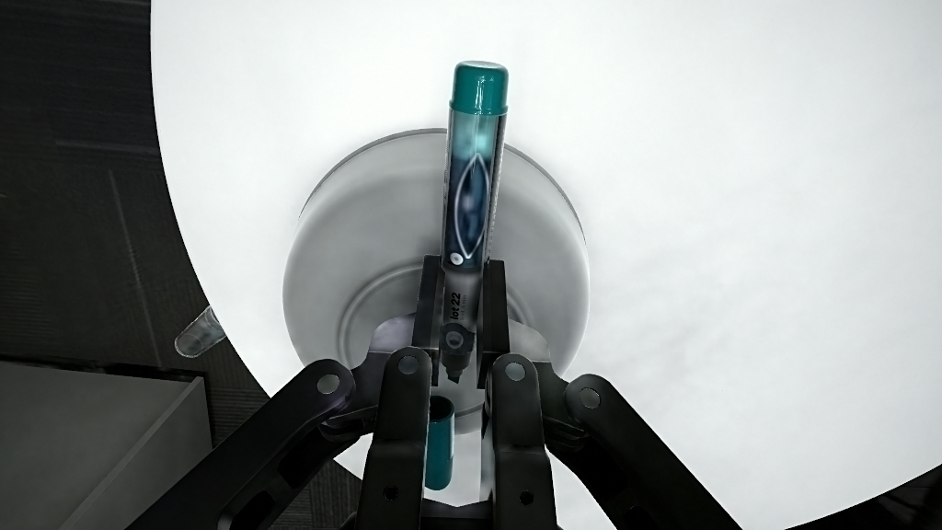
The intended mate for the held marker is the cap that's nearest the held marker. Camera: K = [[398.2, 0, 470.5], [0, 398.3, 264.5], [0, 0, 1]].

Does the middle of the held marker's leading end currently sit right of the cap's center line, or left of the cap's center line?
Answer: right
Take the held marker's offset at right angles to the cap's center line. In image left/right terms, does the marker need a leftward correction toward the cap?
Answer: Yes
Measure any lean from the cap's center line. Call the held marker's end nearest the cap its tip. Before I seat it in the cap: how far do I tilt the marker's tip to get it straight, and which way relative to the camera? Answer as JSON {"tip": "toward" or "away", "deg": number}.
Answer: {"tip": "toward", "deg": 12}
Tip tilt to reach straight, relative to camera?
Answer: 12° toward the camera.
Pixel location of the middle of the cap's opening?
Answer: [435, 408]
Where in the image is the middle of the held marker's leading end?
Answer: [455, 380]
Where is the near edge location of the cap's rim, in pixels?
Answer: [434, 419]
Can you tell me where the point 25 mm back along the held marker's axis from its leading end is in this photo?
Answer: [459, 337]
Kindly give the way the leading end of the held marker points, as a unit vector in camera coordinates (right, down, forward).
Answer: [-0.08, 0.81, 0.57]
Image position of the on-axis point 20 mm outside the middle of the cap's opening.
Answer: [438, 370]
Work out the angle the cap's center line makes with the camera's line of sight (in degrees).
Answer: 47
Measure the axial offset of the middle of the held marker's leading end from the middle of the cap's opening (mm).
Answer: 16
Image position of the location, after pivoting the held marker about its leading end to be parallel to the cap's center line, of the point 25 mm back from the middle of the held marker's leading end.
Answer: [459, 329]
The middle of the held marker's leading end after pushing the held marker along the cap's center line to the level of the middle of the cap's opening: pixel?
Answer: [452, 409]
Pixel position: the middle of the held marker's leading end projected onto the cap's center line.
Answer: [437, 378]
